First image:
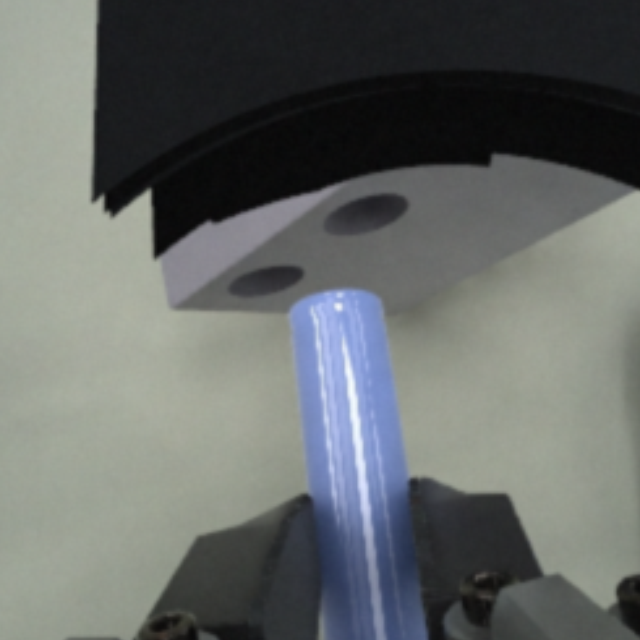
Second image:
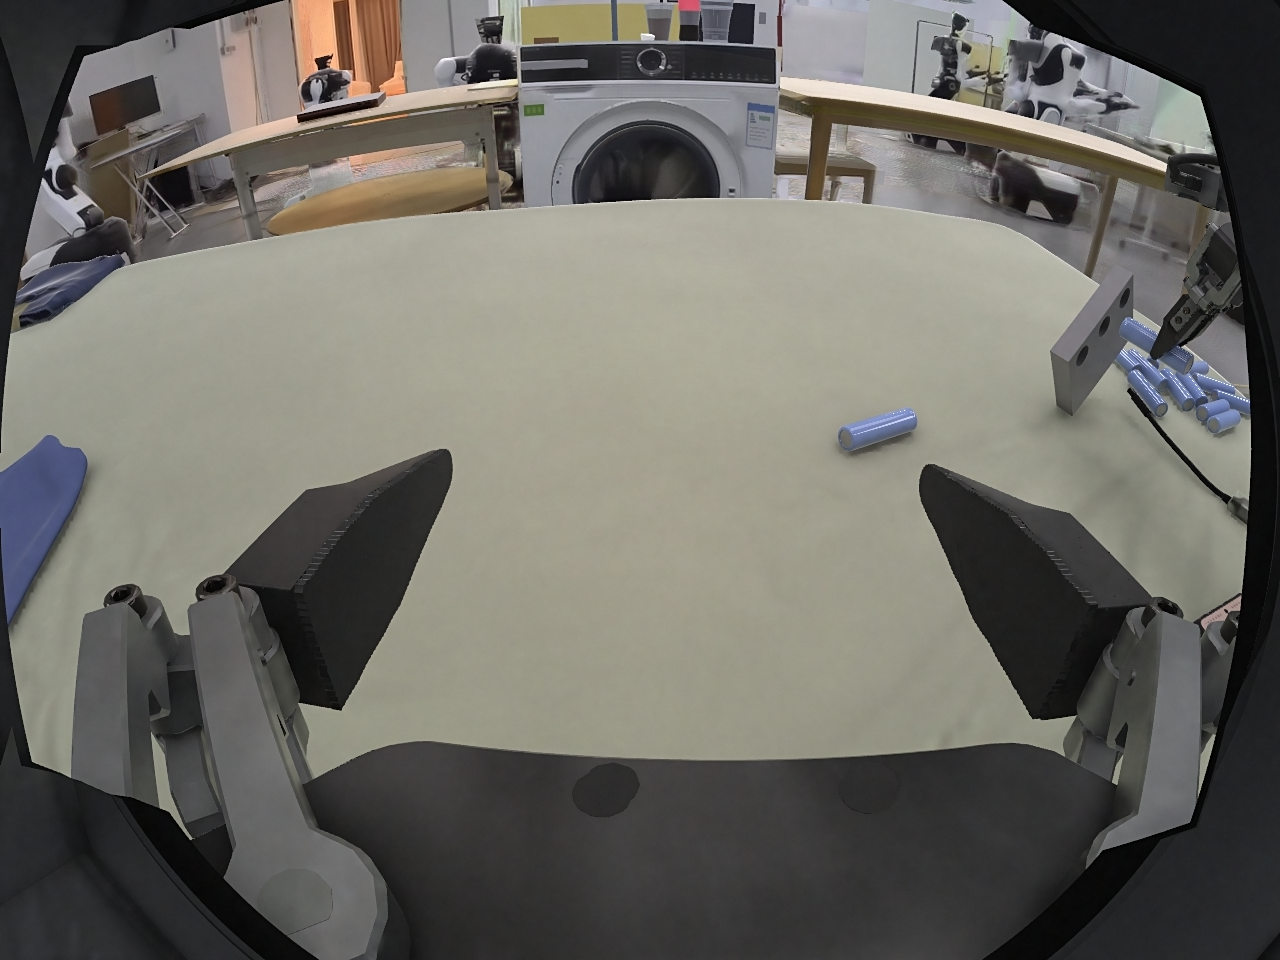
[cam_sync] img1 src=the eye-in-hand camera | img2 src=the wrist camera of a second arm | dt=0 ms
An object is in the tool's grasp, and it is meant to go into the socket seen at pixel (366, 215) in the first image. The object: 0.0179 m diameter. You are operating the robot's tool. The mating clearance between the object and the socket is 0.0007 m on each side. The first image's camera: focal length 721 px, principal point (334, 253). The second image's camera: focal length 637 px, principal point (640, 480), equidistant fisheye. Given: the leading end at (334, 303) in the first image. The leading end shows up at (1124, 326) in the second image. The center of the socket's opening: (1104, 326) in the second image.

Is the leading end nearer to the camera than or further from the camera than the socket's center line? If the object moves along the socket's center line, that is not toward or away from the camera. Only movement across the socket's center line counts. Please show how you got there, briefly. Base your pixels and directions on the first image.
The first image: leading end at (334, 303), socket at (366, 215)
The second image: leading end at (1124, 326), socket at (1104, 326)
Let g be the gap along the axis, d the offset away from the first image's camera, and s the offset to the right in the first image
s ≈ -11.1 mm
In the first image it looks 14.5 mm out along the axis: 0.92 g + 0.39 d + 0.01 s = 14.5
In the second image it looks -8.4 mm across the axis (down is positive): 0.95 d - 0.31 s = -8.4
Solving: g = 21.2 mm, d = -12.5 mm
Answer: Nearer

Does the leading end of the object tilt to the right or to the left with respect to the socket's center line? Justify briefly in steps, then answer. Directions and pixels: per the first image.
Leading end at (334, 303)
50 mm back along its center line: (372, 588)
If it were straight, that would be at (408, 580)
The difference has a component of 35.8 px to the left
At about 6.0 px/mm, that's 35.8 / 6.0 = 6.0 mm
Its tail end leans asin(6.0 / 50) = 7° that way, so its leading end points to the right
Answer: Right
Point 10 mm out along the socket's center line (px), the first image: (378, 257)
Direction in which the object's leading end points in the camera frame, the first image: [-0.13, -0.91, 0.39]
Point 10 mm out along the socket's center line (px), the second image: (1114, 332)
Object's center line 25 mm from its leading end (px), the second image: (1149, 341)
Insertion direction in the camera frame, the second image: [-0.45, -0.56, 0.69]
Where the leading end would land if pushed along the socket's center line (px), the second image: (1103, 314)
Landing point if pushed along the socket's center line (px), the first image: (308, 207)

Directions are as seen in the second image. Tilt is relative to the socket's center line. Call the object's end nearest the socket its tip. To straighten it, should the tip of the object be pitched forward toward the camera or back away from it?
The tip should be pitched forward toward the camera.
